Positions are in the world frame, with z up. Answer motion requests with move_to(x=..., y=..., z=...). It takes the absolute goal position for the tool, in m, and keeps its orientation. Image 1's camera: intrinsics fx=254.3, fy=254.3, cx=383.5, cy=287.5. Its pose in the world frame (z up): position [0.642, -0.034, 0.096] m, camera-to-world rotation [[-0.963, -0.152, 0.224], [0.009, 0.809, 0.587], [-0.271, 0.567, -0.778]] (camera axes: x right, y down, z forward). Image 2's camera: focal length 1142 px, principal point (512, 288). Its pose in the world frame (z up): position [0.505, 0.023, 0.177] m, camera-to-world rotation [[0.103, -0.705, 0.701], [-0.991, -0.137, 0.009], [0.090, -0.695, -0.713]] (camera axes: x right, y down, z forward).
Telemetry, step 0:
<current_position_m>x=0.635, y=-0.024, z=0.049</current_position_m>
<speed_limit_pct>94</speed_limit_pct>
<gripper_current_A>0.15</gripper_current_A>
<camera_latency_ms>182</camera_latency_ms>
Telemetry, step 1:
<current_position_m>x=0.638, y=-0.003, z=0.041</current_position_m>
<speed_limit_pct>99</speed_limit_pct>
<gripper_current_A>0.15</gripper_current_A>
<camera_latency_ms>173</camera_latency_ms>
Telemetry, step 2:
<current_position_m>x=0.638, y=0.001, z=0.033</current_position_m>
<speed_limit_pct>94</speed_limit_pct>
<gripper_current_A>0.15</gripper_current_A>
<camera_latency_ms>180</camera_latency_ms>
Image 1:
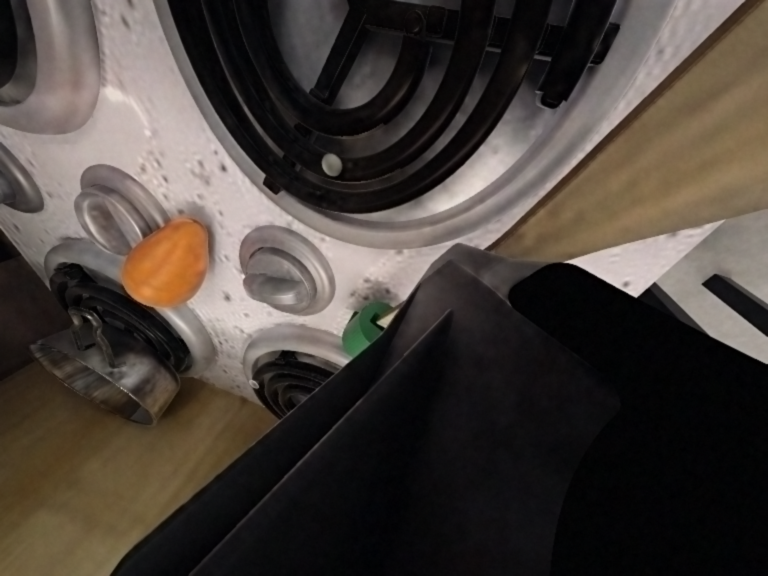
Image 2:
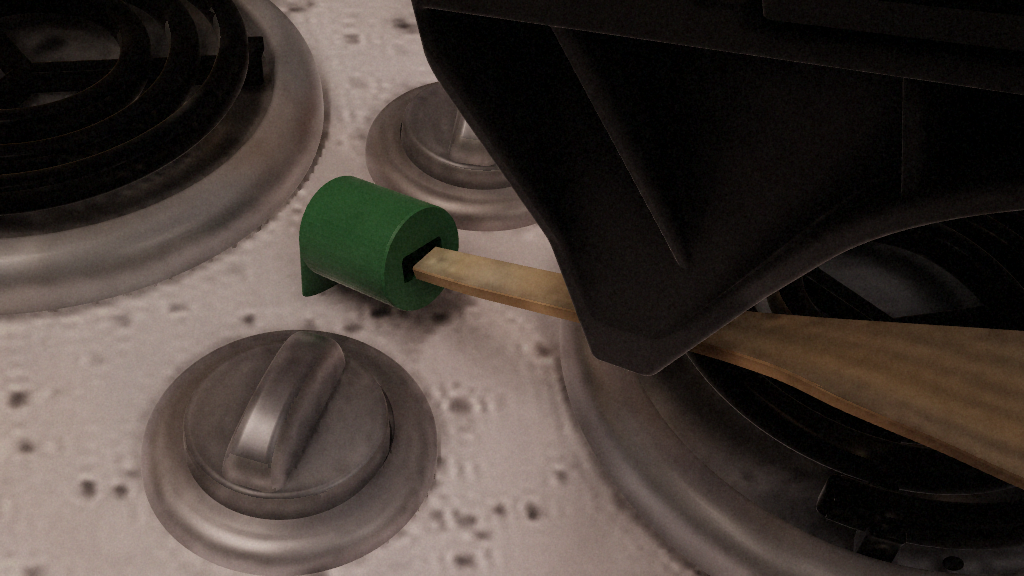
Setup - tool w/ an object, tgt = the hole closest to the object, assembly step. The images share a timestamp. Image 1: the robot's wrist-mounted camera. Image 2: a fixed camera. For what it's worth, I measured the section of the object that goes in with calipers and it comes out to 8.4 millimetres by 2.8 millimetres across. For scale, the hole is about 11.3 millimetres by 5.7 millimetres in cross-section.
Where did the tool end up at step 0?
x=0.635, y=-0.024, z=0.049
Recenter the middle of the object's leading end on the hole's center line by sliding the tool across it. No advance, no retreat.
move_to(x=0.638, y=0.001, z=0.033)
